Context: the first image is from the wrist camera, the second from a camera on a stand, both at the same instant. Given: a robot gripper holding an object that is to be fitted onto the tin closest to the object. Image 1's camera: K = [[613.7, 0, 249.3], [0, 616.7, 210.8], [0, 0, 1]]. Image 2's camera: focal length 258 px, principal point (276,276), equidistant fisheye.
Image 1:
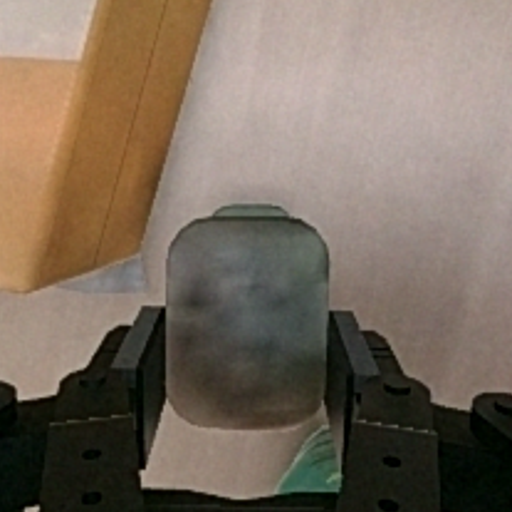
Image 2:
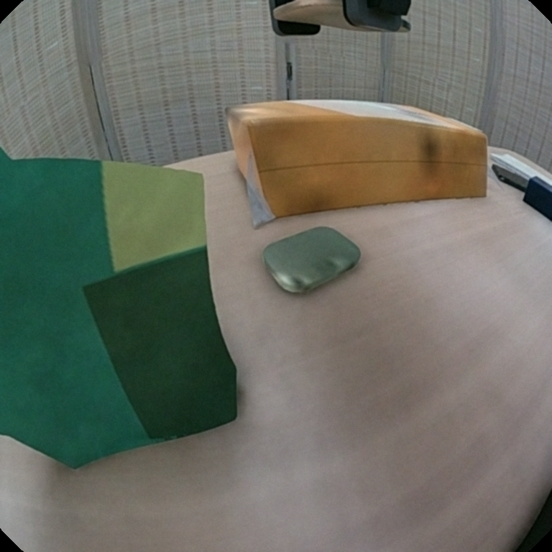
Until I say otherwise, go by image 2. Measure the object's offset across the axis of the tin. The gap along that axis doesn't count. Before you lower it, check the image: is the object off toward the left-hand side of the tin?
No

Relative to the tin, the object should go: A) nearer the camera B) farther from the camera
A

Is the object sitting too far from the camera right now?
Yes

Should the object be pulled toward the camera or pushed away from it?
pulled
